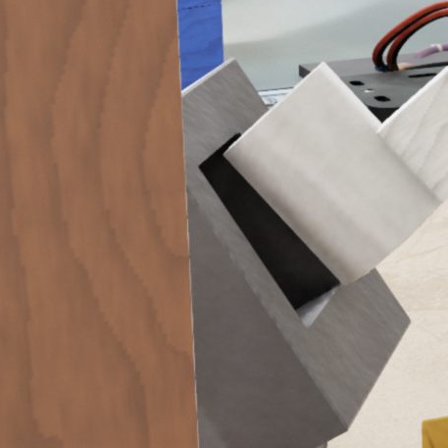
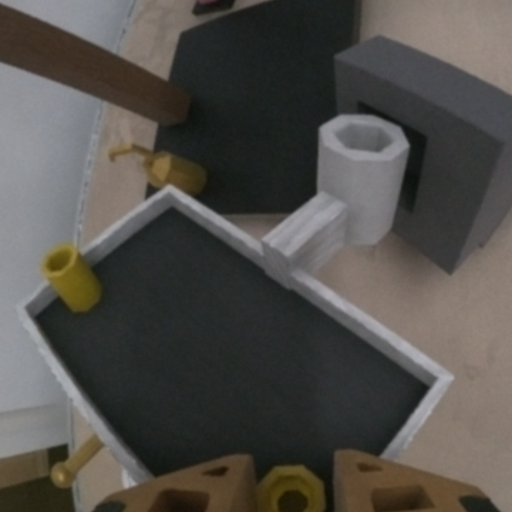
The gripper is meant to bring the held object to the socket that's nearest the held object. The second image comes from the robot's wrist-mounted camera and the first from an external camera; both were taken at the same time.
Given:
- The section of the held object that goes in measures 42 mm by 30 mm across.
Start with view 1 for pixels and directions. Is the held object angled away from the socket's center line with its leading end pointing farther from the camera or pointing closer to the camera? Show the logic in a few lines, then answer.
If it were straight, the held object would be seen about 68° from end-on
It's seen about 74° from end-on
Its back end leans 74 - 68 = 6° farther from the camera, so its leading end points closer to the camera
Answer: closer
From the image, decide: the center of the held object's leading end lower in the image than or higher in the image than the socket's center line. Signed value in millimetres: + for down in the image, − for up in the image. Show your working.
Leading end at (287, 214), socket at (272, 227)
Gap along the axis ≈ 5.2 mm
Pushed straight in, it lands at (270, 224)
Its miss has a component of 2.7 px up in the image
Scale that way ≈ 4.21 px/mm
Offset = 2.7 / 4.21 = 0.6 mm
Answer: -0.6
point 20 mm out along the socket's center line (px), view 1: (340, 185)
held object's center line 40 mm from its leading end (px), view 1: (413, 103)
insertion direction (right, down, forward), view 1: [-0.74, 0.50, 0.45]
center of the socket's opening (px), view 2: (387, 159)
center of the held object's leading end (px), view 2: (379, 164)
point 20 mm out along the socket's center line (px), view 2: (355, 184)
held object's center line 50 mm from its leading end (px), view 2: (298, 229)
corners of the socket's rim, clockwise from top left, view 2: (357, 99), (427, 136), (412, 215), (357, 177)
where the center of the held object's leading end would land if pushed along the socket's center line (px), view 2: (387, 158)
